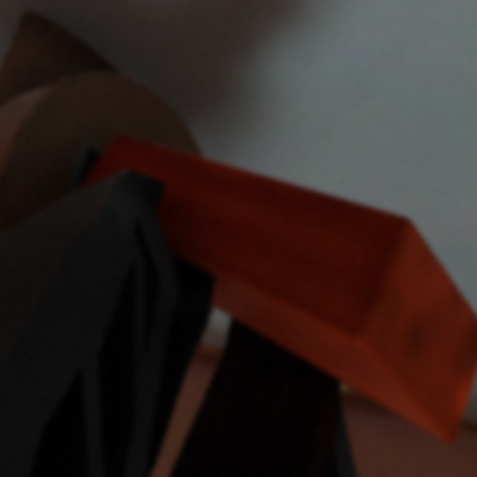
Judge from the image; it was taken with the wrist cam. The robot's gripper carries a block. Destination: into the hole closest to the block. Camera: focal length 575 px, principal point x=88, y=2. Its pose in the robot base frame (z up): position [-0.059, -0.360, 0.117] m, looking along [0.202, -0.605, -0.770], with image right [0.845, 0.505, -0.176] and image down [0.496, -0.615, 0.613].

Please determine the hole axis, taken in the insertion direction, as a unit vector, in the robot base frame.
[-0.25, -0.94, -0.21]
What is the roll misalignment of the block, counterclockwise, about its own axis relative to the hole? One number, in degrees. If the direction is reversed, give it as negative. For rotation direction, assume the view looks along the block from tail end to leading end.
-8
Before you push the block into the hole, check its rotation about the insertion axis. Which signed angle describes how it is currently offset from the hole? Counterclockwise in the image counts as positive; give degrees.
-8°
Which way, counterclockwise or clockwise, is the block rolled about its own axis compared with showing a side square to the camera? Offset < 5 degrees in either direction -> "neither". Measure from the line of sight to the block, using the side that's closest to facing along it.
Clockwise
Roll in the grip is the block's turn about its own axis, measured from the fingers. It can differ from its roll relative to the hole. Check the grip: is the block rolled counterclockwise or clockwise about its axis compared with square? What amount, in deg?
Counterclockwise, 2 degrees
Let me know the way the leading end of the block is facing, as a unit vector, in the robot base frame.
[-0.28, -0.80, -0.54]
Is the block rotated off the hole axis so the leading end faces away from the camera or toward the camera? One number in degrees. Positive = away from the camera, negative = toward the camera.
+8
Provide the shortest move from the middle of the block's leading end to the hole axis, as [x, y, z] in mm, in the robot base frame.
[2.3, -1.0, 1.8]
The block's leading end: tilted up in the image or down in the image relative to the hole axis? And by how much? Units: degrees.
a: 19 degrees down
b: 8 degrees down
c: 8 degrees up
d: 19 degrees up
d
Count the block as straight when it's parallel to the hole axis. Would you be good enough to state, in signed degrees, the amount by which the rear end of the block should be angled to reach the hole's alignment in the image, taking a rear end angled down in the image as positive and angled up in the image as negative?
-19°
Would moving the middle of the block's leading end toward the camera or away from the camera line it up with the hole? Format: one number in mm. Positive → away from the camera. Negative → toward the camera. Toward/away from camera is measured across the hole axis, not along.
+1
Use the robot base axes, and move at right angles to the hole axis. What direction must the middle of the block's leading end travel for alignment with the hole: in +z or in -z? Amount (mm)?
+z, 2 mm
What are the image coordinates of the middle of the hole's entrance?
x=127, y=218
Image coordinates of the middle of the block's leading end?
x=134, y=203
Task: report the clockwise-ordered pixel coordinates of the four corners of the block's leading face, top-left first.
x=114, y=130, x=190, y=211, x=153, y=273, x=69, y=194
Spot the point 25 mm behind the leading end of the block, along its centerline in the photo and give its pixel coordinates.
x=225, y=243
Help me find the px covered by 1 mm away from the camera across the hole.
3.4
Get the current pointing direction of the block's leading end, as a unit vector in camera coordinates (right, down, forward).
[-0.54, 0.02, 0.84]
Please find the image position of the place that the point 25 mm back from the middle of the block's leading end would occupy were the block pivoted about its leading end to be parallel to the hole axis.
x=235, y=190
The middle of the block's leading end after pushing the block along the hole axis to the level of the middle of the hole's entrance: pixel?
x=122, y=204
